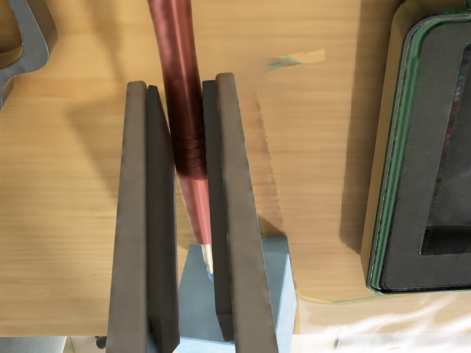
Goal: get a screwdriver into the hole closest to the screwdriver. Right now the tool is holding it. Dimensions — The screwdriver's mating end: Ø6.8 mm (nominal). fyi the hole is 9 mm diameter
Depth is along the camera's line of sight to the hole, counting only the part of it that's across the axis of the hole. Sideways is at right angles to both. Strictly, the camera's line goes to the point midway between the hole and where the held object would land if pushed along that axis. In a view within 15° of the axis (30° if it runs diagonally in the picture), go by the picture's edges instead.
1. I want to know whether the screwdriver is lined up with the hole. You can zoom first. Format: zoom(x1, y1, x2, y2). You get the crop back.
zoom(140, 220, 250, 330)
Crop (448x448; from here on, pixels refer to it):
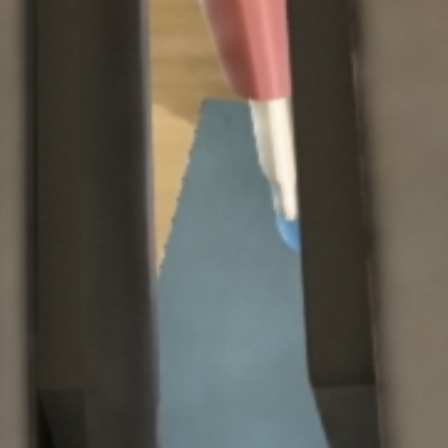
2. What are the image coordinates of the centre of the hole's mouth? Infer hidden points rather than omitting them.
[330, 208]
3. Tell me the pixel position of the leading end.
[291, 223]
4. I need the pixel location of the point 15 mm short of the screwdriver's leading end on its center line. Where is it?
[273, 104]
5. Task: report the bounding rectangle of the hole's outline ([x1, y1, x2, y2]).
[276, 158, 384, 259]
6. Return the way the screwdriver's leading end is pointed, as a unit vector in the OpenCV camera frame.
[0.06, 0.71, 0.70]
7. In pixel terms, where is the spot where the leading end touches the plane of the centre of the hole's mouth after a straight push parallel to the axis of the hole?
[303, 251]
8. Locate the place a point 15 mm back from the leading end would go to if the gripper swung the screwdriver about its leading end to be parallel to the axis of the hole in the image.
[253, 135]
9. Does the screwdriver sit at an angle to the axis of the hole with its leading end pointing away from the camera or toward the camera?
toward
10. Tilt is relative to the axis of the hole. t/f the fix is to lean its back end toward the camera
true
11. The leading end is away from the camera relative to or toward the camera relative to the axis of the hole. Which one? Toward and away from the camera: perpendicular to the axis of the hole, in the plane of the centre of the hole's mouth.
toward
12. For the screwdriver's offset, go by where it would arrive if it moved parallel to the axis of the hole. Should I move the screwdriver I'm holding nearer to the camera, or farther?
I should move it farther.
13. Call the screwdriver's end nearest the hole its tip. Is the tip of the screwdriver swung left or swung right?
It's swung left.
